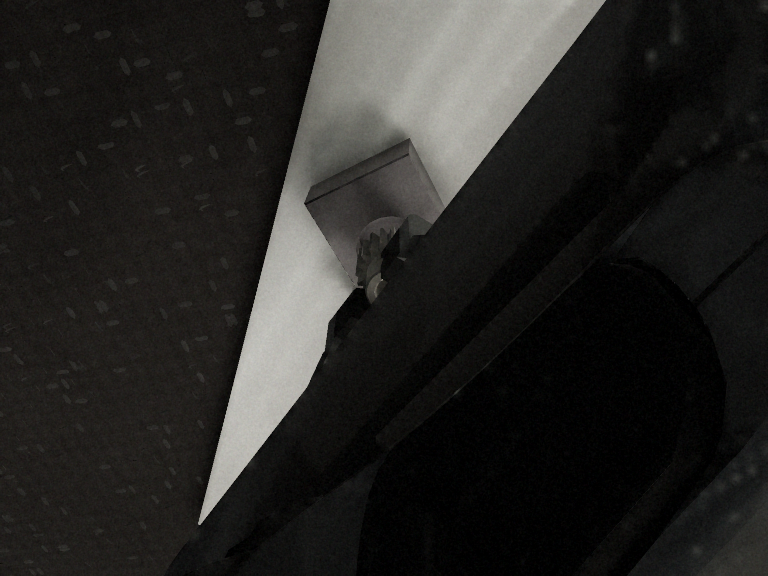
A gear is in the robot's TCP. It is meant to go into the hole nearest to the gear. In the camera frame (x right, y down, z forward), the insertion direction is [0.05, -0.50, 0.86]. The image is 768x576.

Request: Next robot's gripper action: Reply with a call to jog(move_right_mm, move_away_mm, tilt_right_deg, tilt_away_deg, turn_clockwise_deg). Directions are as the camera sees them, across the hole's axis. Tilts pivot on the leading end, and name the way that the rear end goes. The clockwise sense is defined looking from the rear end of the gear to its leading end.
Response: jog(-0.6, 2.6, -2, -1, 0)
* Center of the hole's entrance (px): [392, 249]
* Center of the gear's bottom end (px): [392, 258]
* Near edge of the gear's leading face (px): [395, 226]
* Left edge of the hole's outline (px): [355, 246]
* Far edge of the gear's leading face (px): [390, 289]
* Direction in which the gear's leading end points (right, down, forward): [0.02, -0.51, 0.86]
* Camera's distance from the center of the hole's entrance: 21.6 cm
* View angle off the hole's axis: 27°
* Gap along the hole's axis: 11.3 mm
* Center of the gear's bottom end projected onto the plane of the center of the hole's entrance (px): [394, 242]
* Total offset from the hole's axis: 2.7 mm
